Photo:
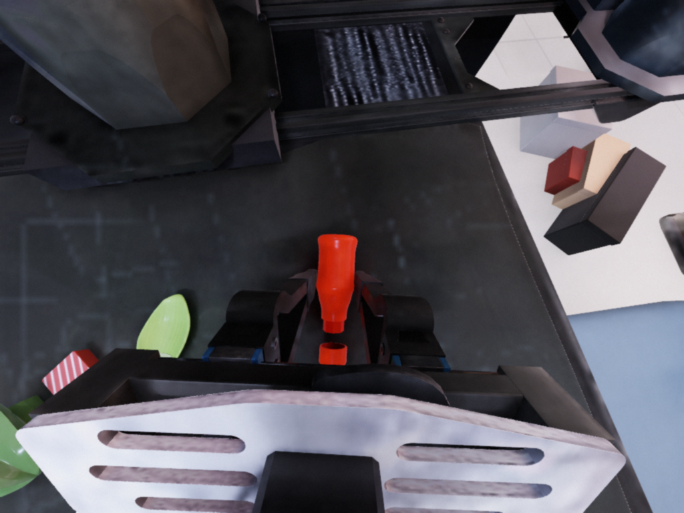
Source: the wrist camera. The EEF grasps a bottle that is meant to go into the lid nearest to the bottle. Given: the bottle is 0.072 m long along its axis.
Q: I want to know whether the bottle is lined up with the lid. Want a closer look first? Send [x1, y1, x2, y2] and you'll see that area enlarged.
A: [300, 250, 410, 360]
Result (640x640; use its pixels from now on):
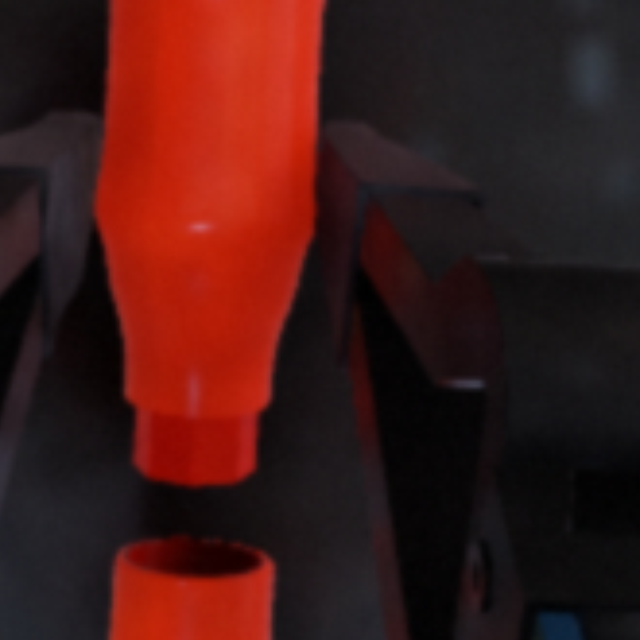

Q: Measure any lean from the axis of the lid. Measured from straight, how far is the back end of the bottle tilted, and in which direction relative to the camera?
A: 7.4°, toward the camera

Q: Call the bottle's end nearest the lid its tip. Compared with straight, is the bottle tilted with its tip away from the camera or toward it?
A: It's tilted with its tip away from the camera.

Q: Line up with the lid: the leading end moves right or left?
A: right
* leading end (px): (194, 466)
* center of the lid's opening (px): (194, 557)
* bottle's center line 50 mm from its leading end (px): (213, 84)
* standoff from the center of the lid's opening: 11 mm
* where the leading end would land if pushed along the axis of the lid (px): (189, 553)
